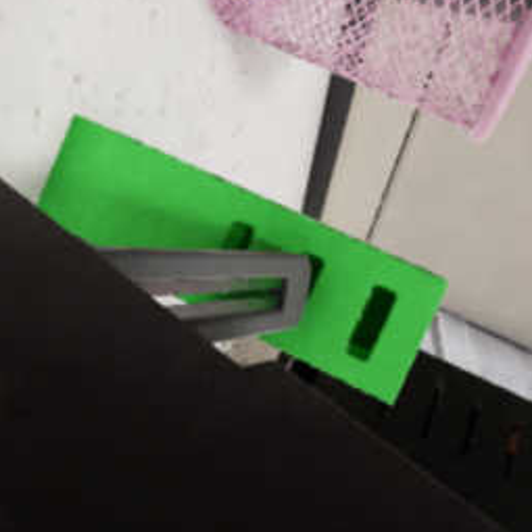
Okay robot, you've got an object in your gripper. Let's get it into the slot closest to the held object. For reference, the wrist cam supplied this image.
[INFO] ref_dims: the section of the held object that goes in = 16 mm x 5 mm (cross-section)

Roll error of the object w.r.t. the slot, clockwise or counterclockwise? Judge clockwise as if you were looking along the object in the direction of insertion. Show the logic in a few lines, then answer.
Across its leading end, its midline runs from (294, 321) to (304, 258)
Matched to the slot, that would run from (287, 318) to (311, 260)
So it's rolled about 14° counterclockwise
So: Counterclockwise

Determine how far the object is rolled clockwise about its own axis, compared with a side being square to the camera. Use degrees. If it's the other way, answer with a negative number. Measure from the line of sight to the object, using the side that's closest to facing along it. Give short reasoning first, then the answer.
Across its leading end, its midline runs from (294, 321) to (304, 258)
Square to the camera, that would run from (301, 321) to (296, 257)
So it's rolled about 16° clockwise
So: +16

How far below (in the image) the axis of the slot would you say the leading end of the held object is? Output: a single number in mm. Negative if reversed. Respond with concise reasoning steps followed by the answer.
Leading end at (299, 289), slot at (299, 289)
Gap along the axis ≈ 1.1 mm
Pushed straight in, it lands at (300, 289)
Its miss has a component of 0.2 px down in the image
Scale that way ≈ 4.5 px/mm
Offset = 0.2 / 4.5 = 0.0 mm
So: 0.0

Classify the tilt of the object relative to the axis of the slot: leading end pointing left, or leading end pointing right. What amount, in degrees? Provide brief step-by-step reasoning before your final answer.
Leading end at (299, 289)
30 mm back along its center line: (213, 296)
If it were straight, that would be at (267, 302)
The difference has a component of 57.6 px left
At about 5.63 px/mm, that's 57.6 / 5.63 = 10.2 mm
Its tail end leans asin(10.2 / 30) = 20° that way, so its leading end points right
So: 20 deg right

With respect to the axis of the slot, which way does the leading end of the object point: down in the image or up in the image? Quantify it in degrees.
1 deg down
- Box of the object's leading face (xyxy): [284, 256, 314, 323]
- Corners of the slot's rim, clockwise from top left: (302, 249), (326, 260), (295, 328), (272, 317)
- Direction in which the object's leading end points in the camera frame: [0.50, 0.04, 0.86]
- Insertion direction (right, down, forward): [0.18, 0.02, 0.98]
